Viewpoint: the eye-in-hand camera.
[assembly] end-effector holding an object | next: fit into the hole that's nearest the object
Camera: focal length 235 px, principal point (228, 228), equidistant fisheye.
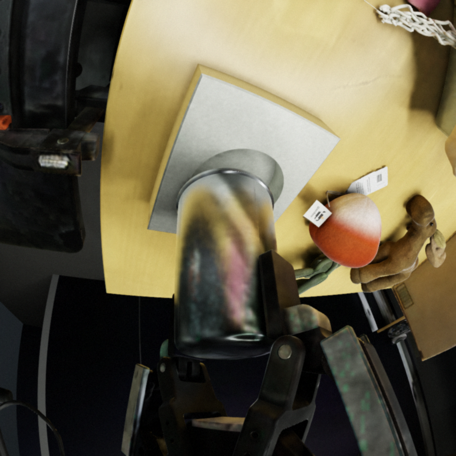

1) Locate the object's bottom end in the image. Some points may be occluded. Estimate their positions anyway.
(225, 208)

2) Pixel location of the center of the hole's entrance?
(236, 191)

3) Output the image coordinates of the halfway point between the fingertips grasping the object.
(227, 275)

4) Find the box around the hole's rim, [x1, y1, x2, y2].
[187, 149, 283, 224]

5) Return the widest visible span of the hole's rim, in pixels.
98

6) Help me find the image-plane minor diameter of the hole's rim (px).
73

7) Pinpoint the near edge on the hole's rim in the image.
(227, 150)

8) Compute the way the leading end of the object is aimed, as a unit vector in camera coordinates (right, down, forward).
[-0.03, -0.76, 0.65]

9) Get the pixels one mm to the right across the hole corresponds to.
1.4

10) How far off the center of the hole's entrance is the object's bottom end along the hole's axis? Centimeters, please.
1.46 cm

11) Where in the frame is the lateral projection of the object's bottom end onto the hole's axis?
(241, 205)

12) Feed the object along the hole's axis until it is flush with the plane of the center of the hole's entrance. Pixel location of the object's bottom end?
(221, 193)

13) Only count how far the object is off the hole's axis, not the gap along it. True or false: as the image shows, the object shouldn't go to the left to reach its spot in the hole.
True

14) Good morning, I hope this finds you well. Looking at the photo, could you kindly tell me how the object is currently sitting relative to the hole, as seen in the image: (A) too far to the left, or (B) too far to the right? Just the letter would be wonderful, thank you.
A

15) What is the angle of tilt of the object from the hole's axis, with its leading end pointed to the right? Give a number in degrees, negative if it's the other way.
8

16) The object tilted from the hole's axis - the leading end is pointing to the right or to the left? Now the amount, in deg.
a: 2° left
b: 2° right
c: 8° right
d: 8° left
c

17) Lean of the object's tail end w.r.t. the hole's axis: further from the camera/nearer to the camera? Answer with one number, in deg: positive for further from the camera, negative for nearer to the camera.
-2

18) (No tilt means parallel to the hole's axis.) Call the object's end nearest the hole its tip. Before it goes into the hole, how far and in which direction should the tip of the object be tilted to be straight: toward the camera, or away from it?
2° toward the camera
